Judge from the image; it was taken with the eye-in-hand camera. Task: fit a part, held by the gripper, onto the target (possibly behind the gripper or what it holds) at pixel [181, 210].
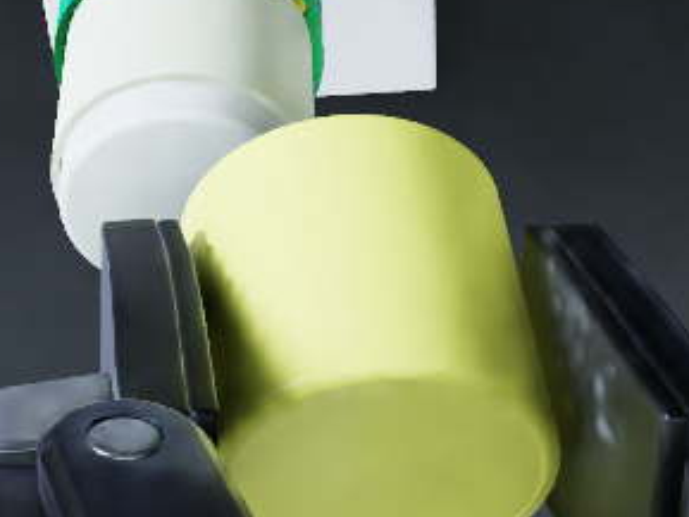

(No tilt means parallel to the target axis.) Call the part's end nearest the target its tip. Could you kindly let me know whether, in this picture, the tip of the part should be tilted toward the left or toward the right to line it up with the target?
The tip should be tilted toward the right.

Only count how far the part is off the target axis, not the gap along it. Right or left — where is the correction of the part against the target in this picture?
Left

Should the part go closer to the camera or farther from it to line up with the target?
Farther

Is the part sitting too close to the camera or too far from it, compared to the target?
Too close

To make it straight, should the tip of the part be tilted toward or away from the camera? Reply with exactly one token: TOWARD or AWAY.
AWAY

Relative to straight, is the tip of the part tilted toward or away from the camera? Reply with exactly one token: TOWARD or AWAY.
TOWARD
